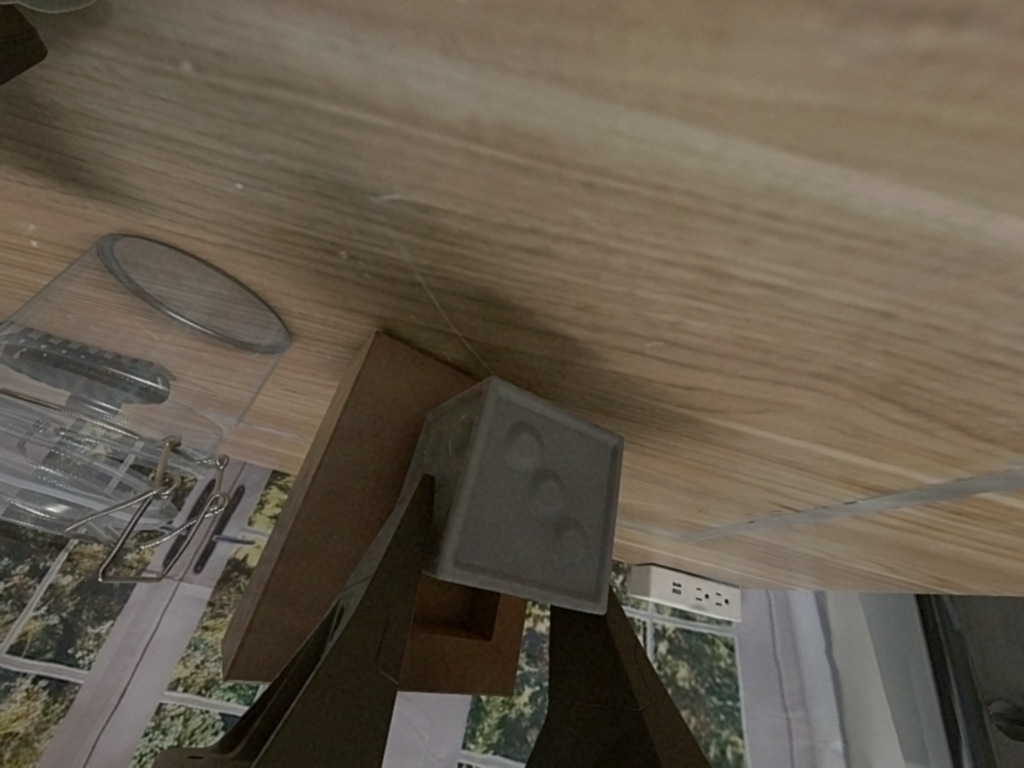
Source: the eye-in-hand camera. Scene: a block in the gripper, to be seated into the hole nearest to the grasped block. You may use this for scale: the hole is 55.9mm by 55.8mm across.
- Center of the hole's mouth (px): [451, 555]
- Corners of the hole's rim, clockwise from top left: [411, 468], [517, 505], [491, 641], [361, 624]
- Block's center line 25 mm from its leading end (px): [498, 495]
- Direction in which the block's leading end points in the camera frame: [-0.52, 0.25, 0.82]
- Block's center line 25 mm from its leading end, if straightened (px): [504, 493]
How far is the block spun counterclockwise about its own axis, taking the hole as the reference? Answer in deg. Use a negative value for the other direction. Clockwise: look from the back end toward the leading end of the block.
0.1
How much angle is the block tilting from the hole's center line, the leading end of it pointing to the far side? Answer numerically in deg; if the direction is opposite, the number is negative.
4.8
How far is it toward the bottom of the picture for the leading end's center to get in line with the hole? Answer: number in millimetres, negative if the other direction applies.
22.6
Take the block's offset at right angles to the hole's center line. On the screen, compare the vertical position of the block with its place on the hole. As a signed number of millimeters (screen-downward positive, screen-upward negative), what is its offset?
-22.6 mm
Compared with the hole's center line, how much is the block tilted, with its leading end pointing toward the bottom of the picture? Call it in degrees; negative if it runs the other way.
-2.0
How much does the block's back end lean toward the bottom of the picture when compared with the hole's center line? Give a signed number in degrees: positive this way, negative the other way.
2.0
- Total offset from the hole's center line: 22.7 mm
